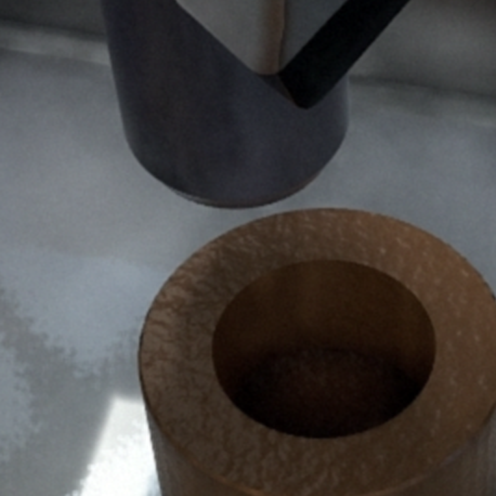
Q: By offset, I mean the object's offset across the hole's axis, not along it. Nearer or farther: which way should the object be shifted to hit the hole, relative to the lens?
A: Nearer

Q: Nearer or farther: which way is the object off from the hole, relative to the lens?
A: Farther

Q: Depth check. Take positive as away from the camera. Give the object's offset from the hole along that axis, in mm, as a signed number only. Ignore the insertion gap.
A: +19

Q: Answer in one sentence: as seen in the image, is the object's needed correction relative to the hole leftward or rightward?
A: Its needed correction is rightward.

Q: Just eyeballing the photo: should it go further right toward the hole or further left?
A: It should go further right.

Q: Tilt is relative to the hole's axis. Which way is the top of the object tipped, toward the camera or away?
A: toward

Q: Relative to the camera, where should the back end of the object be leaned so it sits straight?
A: Away from the camera

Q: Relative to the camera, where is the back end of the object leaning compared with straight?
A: Toward the camera
